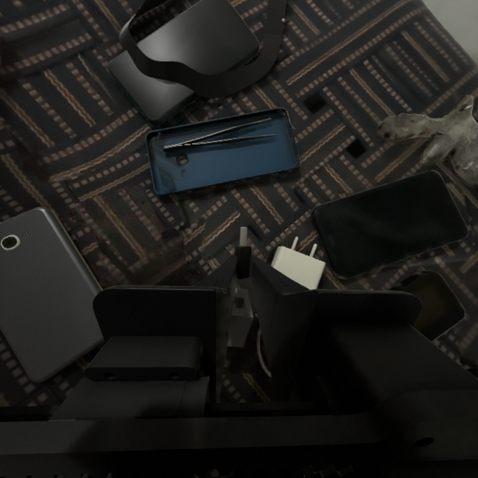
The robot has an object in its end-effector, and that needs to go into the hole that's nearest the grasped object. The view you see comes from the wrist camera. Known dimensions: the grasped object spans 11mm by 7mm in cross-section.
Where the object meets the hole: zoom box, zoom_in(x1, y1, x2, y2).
zoom_in(170, 200, 300, 330)
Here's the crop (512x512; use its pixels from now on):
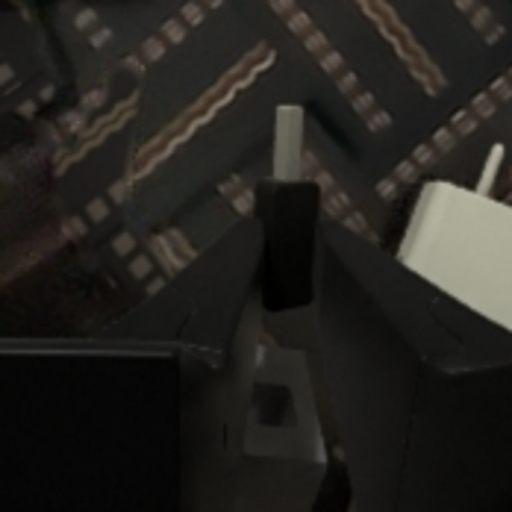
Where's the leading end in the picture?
(281, 304)
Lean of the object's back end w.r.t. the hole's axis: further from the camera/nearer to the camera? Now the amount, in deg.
11° further
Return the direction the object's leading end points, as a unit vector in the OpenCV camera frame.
[-0.04, 0.99, 0.15]
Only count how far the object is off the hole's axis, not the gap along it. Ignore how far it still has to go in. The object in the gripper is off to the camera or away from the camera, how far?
Away from the camera, 8 mm.
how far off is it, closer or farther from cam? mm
farther, 8 mm
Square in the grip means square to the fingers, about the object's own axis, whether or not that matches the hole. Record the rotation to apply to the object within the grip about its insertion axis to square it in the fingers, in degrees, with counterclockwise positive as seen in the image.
-28°
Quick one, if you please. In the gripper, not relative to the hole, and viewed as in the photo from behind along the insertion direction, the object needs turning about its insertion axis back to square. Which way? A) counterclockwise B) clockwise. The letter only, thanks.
B
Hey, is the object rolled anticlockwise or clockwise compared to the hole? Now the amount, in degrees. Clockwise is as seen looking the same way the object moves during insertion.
23° anticlockwise
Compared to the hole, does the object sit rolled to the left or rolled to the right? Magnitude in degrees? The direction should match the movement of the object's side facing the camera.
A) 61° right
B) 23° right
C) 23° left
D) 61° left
B
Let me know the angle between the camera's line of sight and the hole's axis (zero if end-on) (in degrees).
47
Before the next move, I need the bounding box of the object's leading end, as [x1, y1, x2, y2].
[247, 293, 316, 316]
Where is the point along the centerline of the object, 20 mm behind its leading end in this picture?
(287, 200)
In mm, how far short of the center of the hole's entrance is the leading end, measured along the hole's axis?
17 mm
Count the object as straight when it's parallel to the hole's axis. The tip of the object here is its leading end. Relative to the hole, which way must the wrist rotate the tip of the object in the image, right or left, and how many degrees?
Left, 13 degrees
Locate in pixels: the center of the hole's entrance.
(257, 402)
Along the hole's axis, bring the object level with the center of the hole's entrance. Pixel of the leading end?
(261, 373)
